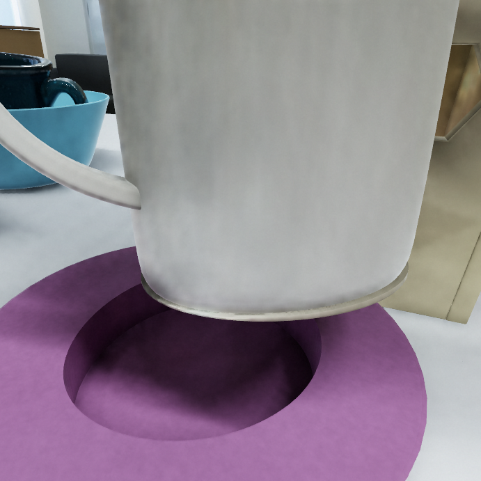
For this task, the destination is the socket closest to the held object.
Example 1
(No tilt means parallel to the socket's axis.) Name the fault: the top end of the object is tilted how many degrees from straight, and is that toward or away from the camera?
10 degrees away from the camera
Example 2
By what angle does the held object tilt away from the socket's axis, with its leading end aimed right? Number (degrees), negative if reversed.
3
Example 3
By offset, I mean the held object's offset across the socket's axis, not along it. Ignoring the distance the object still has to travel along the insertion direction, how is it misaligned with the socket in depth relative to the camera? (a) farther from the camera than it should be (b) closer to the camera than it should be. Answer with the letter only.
a
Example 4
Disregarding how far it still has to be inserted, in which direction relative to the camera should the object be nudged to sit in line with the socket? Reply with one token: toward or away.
toward
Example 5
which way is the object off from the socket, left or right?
right
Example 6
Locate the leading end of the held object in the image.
(268, 261)
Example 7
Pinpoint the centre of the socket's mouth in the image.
(194, 331)
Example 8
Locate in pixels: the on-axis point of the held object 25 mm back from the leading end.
(269, 180)
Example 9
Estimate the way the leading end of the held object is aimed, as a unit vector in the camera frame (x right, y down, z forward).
[0.02, 0.94, 0.33]
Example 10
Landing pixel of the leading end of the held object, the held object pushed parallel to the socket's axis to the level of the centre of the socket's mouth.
(262, 328)
